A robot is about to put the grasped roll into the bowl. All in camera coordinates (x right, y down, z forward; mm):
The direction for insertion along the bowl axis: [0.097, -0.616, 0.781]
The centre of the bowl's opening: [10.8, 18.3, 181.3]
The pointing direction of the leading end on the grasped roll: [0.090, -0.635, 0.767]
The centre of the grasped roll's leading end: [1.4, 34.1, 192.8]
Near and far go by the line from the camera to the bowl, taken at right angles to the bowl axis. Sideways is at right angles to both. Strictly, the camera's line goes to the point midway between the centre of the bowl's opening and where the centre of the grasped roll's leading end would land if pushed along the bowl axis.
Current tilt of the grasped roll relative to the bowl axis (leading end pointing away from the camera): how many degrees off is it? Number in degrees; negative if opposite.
-1

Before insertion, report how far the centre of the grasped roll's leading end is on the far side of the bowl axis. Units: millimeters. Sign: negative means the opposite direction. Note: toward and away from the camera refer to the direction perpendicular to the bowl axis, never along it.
20.0

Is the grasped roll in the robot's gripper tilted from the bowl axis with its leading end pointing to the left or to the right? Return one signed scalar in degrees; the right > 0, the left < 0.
0

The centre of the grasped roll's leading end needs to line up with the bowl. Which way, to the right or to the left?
Right
